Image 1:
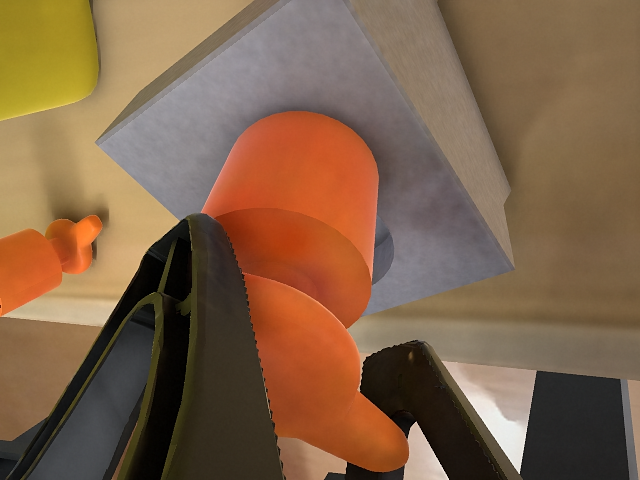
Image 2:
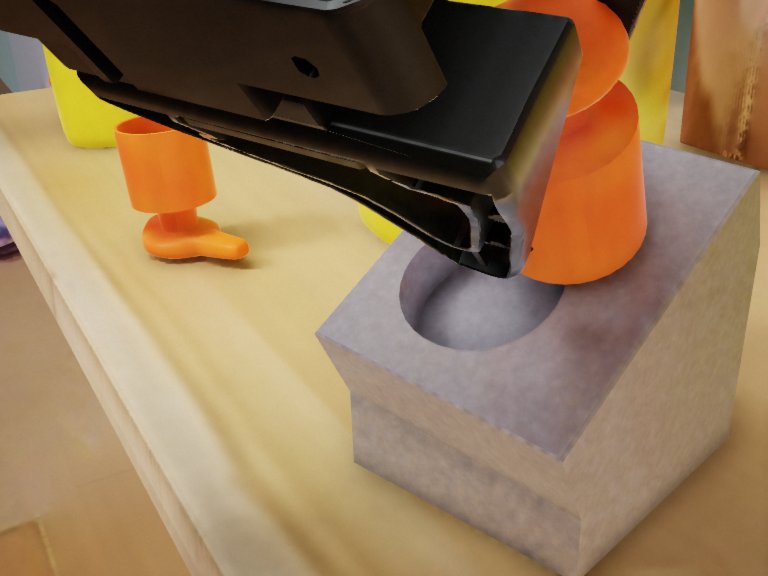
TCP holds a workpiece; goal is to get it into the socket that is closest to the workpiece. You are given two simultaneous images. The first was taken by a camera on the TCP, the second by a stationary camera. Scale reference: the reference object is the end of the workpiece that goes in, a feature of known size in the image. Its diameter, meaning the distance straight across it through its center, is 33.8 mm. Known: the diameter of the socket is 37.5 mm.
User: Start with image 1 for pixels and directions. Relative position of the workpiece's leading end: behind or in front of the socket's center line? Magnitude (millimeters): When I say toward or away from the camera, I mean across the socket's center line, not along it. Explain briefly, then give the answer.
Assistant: Image 1: leading end at (302, 181), socket at (319, 248)
Image 2: leading end at (568, 223), socket at (480, 280)
Let g be the gap along the axis, d the offset away from image 1's camera, and s the offset to the right in image 1
s ≈ -7.7 mm
In image 1 it looks -13.5 mm out along the axis: 0.72 g + 0.7 d + 0.03 s = -13.5
In image 2 it looks 22.3 mm across the axis (right is positive): -0.99 d - 0.12 s = 22.3
Solving: g = 2.6 mm, d = -21.6 mm
=> 21.6 mm in front
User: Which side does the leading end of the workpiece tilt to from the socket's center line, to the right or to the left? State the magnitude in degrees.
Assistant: 3 degrees left
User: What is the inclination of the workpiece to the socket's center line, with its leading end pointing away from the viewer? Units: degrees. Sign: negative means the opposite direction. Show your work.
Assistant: Leading end at (302, 181)
30 mm back along its center line: (283, 279)
If it were straight, that would be at (271, 285)
The difference has a component of 8.5 px toward the viewer
At about 3.69 px/mm, that's 8.5 / 3.69 = 2.3 mm
Its back end leans asin(2.3 / 30) = 4° that way, so its leading end points away from the viewer
=> 4
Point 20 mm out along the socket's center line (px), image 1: (306, 311)
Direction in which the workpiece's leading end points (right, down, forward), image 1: [0.08, -0.64, 0.76]
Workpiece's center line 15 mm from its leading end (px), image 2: (564, 177)
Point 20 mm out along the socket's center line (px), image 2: (459, 220)
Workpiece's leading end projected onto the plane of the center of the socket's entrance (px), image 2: (570, 231)
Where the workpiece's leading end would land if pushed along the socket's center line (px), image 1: (304, 175)
